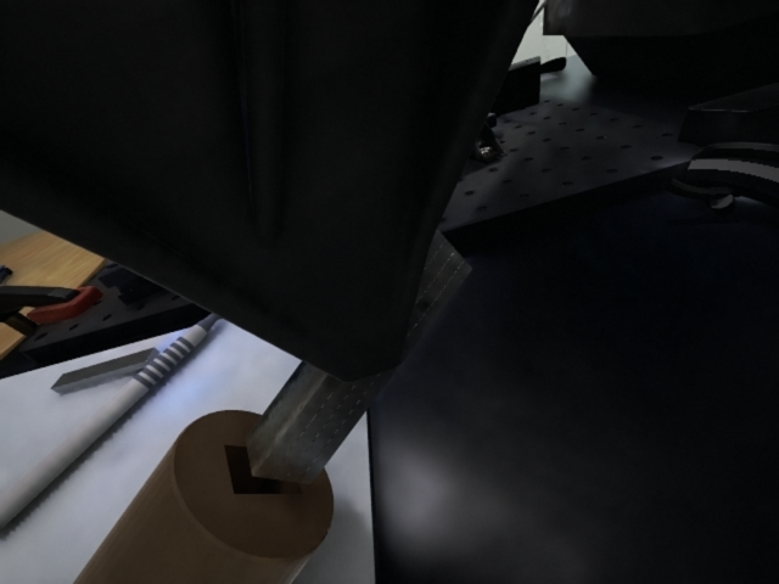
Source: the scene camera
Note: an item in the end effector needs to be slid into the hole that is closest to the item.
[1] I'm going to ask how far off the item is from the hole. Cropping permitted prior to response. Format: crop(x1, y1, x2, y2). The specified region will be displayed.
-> crop(150, 360, 350, 560)
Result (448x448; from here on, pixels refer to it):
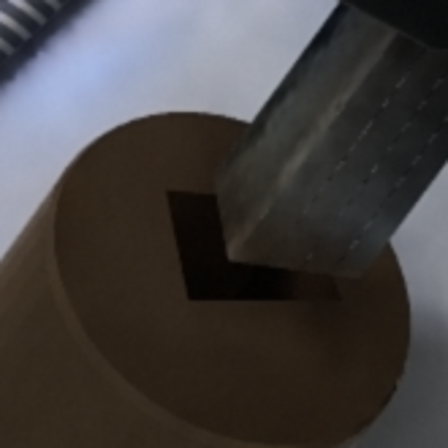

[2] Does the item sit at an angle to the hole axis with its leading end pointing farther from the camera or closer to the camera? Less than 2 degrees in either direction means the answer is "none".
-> none

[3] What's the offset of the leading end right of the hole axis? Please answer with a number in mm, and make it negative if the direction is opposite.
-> +1

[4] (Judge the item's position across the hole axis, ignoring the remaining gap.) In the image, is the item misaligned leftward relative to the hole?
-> No

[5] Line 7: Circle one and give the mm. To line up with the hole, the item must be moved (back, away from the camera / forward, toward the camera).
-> Back, away from the camera, 2 mm

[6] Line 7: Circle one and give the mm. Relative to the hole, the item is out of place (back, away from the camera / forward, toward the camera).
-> Forward, toward the camera, 2 mm

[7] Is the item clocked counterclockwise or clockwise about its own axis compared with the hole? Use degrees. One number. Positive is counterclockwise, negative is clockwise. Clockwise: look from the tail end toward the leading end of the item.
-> -4.5

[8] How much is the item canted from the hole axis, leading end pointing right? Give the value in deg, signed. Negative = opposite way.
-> -0.5

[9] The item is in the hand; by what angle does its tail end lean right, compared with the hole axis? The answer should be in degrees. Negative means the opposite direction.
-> +0.5
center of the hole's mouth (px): (255, 245)
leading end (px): (285, 229)
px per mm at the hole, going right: 10.3
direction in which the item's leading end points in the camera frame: [-0.60, 0.80, 0.02]

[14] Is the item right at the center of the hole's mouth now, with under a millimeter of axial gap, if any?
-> no
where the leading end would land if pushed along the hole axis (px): (259, 265)
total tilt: 0.7 degrees
